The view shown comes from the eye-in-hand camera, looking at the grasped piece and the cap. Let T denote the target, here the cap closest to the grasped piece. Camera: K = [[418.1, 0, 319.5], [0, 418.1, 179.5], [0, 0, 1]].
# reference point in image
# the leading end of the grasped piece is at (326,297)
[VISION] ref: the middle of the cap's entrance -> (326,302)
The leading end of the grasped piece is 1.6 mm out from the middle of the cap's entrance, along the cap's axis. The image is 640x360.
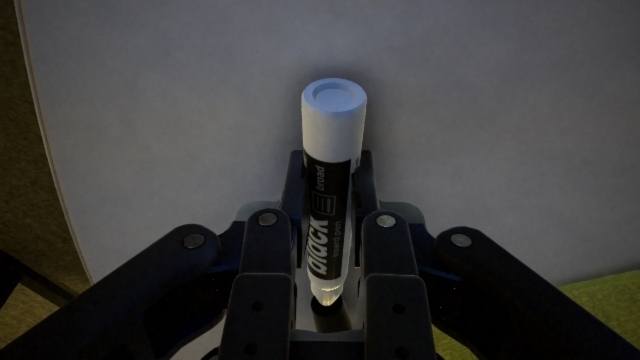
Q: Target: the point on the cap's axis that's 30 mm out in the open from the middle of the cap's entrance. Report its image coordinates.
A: (314,263)

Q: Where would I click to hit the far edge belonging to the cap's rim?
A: (322,289)

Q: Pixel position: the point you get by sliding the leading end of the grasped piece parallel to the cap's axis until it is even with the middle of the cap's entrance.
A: (327,299)

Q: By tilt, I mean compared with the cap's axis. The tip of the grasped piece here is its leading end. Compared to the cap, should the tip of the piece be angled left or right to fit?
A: Right.

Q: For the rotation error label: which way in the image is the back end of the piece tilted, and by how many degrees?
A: Right, 10°

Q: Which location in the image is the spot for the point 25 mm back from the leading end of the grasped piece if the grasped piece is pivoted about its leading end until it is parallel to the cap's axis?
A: (316,265)

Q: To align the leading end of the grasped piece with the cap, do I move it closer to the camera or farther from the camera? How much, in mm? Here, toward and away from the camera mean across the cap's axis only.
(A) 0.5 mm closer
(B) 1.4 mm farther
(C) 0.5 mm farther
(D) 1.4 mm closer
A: D

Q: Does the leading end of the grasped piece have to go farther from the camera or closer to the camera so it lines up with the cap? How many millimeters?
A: 1.4 mm closer

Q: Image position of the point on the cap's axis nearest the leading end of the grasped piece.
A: (326,300)

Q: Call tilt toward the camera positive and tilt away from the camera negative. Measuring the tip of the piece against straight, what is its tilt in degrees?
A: -5°

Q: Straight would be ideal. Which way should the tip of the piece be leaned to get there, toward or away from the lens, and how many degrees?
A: Toward the lens, 5°

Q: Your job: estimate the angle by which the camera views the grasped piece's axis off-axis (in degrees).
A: 30
